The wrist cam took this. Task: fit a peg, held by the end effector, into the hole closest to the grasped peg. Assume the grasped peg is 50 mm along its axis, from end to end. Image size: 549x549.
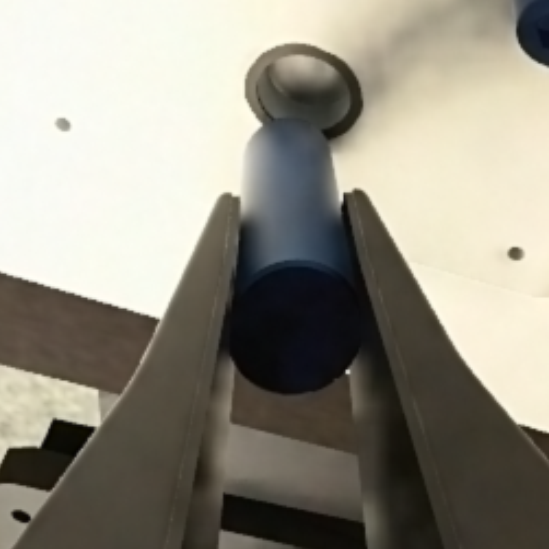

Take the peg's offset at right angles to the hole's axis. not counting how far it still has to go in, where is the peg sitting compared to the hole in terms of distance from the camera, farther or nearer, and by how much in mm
farther, 10.7 mm
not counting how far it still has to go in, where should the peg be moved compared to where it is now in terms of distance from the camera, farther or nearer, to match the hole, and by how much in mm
nearer, 10.7 mm
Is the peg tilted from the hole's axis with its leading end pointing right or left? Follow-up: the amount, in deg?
Left, 6.9 degrees
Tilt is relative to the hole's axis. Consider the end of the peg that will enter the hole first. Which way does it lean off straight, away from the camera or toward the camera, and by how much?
Away from the camera, 23.5°
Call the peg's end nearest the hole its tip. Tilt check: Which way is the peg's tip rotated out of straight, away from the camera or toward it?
The tip is rotated 23.5° away from the camera.
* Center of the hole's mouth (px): (303, 95)
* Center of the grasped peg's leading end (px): (287, 160)
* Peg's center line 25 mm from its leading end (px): (290, 225)
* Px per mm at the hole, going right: 5.6
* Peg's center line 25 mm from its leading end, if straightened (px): (254, 278)
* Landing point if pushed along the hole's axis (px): (292, 140)
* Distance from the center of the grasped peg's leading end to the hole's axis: 10.7 mm
